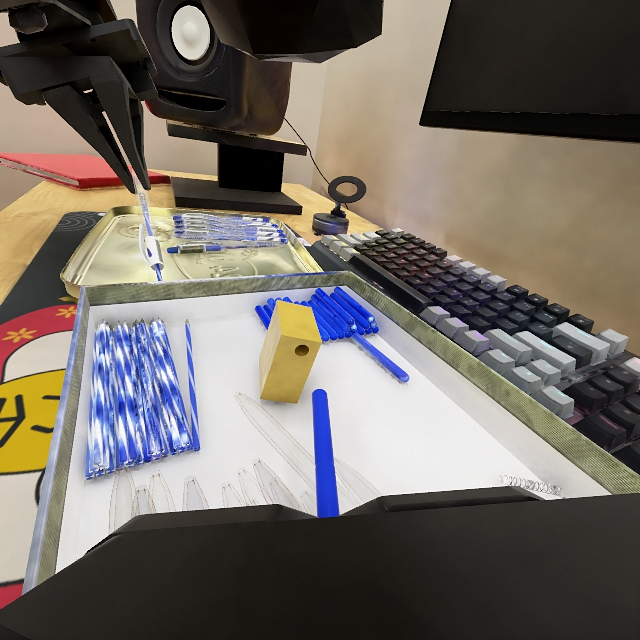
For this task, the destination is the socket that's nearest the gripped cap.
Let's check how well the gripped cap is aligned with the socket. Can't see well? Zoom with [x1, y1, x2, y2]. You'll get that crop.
[220, 300, 390, 470]
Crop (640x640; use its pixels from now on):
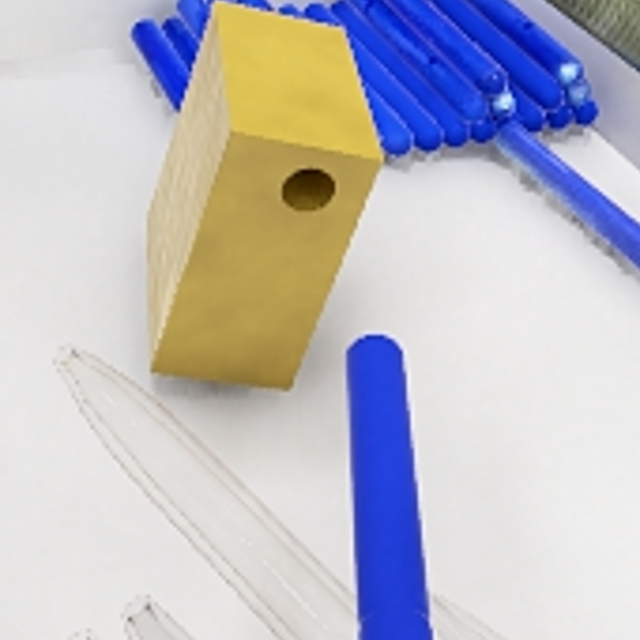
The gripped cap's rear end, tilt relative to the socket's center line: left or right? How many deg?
left, 6.6°
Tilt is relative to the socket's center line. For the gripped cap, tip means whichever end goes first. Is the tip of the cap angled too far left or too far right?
Too far right
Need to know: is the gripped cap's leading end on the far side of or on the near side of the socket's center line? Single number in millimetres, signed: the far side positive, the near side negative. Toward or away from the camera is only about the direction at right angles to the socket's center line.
-1.7
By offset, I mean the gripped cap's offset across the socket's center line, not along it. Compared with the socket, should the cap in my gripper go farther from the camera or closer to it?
It should go farther from the camera.
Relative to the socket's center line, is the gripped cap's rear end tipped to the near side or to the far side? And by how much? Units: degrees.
near side, 1.2°
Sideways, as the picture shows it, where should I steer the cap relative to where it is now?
Further left
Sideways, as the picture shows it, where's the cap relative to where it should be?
Too far right
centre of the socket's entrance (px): [308, 190]
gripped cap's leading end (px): [374, 354]
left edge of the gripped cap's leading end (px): [345, 358]
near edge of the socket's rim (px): [303, 168]
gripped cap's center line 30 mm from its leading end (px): [391, 588]
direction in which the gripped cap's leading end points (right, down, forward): [-0.05, -0.51, 0.86]
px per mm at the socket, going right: 7.4
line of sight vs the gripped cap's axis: 43.8°
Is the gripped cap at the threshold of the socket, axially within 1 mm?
no
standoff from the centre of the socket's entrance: 34.6 mm
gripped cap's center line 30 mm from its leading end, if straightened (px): [429, 585]
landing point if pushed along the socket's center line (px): [331, 174]
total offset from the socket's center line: 3.8 mm
